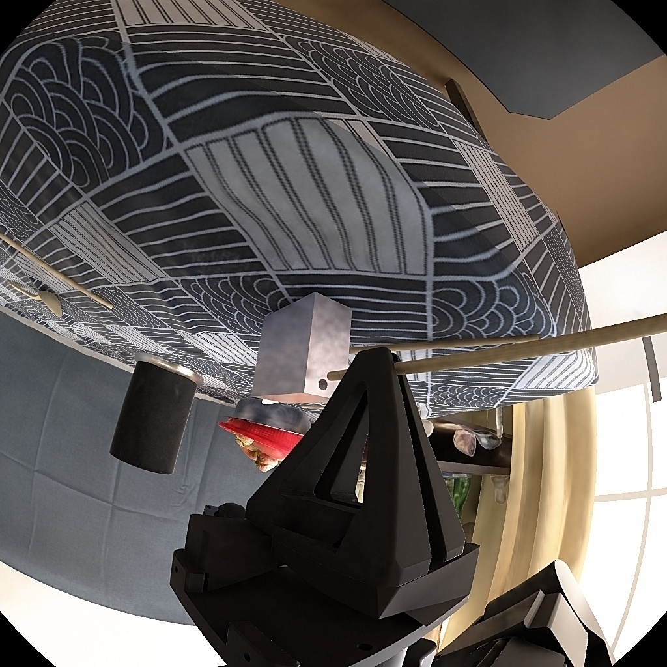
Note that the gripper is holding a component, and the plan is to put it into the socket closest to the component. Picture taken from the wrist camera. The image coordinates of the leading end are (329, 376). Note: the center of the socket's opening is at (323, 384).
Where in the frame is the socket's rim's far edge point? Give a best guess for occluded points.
(327, 383)

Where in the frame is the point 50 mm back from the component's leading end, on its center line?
(427, 365)

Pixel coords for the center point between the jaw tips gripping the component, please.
(378, 352)

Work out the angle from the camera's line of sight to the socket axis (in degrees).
40 degrees

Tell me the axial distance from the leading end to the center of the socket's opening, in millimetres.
8 mm

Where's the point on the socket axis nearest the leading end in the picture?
(333, 383)

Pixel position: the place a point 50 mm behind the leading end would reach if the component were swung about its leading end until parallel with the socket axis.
(425, 360)

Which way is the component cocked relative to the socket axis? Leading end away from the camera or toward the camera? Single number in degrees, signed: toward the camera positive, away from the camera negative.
1

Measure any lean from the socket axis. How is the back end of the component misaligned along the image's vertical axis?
Tilted down

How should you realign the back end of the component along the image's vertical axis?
Tilt it up

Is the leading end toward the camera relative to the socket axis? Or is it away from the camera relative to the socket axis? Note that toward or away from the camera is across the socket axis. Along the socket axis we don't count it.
Toward

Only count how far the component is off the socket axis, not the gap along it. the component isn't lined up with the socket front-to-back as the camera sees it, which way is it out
forward, toward the camera
